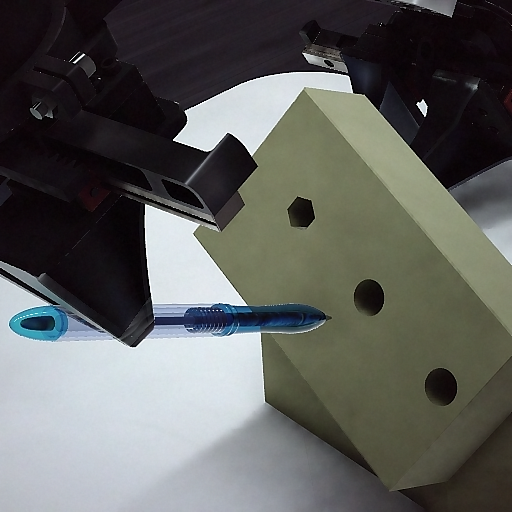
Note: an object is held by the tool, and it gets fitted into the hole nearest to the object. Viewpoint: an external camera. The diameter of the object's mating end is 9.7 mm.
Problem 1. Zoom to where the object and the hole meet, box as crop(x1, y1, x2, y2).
crop(260, 250, 410, 400)
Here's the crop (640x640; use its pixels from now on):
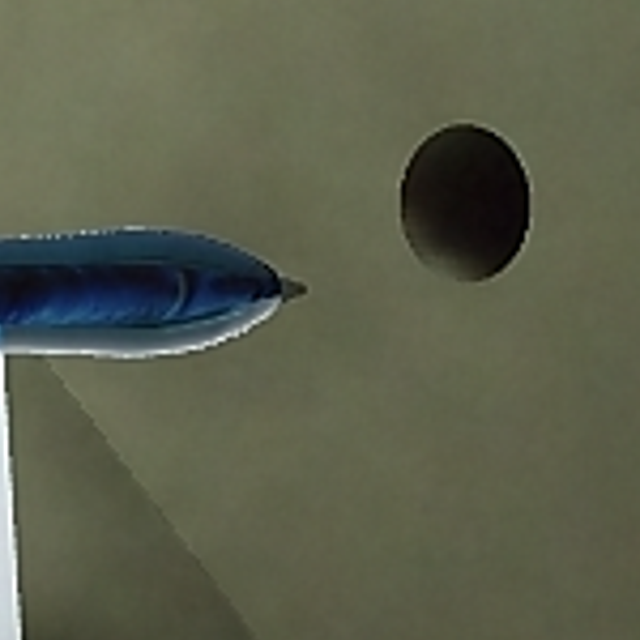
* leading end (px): (305, 289)
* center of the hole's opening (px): (464, 204)
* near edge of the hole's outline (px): (530, 201)
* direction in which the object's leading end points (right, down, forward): [0.66, 0.01, 0.75]
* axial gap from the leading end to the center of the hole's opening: 18.8 mm
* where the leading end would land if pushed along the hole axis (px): (442, 284)
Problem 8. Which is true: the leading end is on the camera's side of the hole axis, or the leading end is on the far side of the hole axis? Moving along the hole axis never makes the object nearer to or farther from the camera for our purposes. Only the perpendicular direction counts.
far side
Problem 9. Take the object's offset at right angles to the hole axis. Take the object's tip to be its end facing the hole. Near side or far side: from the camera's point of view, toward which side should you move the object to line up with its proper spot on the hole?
Near side
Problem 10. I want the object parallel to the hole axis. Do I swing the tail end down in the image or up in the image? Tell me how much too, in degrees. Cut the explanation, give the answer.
down, 1 degree
